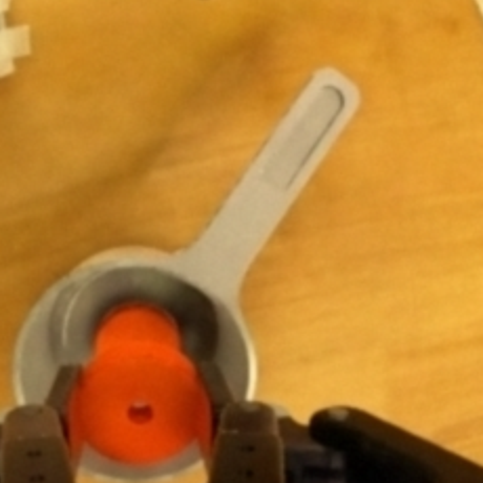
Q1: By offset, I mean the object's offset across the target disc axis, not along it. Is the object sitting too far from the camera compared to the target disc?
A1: No

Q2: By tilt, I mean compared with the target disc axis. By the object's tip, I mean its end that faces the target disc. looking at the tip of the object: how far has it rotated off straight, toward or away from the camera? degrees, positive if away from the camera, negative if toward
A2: -7°
